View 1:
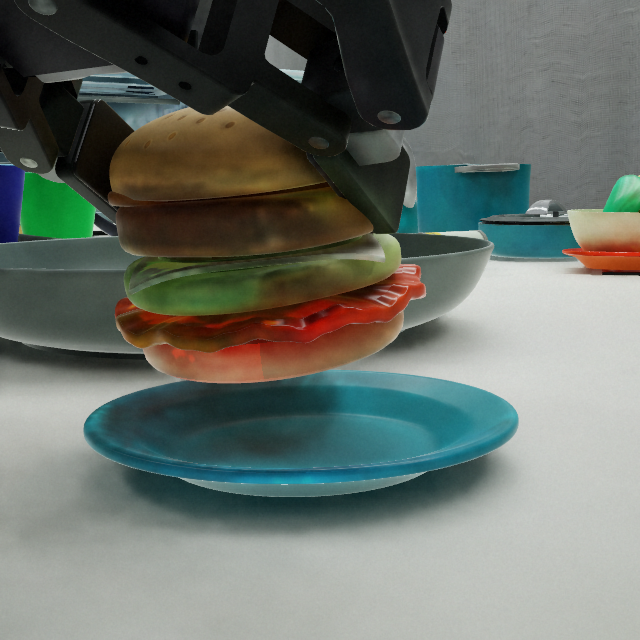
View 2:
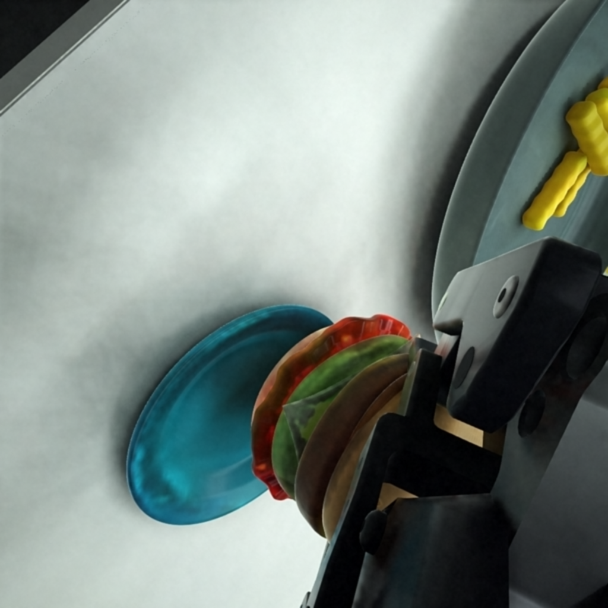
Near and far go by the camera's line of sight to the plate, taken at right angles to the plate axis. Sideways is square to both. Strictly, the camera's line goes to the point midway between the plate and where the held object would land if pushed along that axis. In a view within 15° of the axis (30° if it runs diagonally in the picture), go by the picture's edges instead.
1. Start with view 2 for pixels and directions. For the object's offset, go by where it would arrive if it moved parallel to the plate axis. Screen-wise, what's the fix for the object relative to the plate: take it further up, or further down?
Take it further down on the screen.

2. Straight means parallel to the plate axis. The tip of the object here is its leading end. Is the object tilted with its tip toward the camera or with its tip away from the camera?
It's tilted 7° with its tip away from the camera.

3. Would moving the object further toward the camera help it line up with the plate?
Yes
